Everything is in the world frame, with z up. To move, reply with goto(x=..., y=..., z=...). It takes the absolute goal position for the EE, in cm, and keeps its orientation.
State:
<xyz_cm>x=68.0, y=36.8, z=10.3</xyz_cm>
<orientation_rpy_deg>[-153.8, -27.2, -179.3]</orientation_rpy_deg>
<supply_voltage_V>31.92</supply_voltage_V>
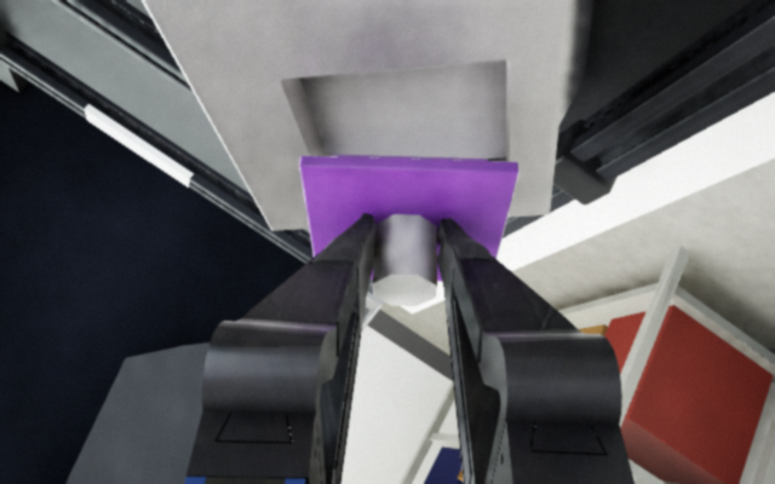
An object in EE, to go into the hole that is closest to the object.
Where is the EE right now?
x=68.0, y=36.8, z=10.3
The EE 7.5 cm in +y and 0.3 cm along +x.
goto(x=68.3, y=44.3, z=10.3)
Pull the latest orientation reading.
[-153.8, -27.2, -179.3]
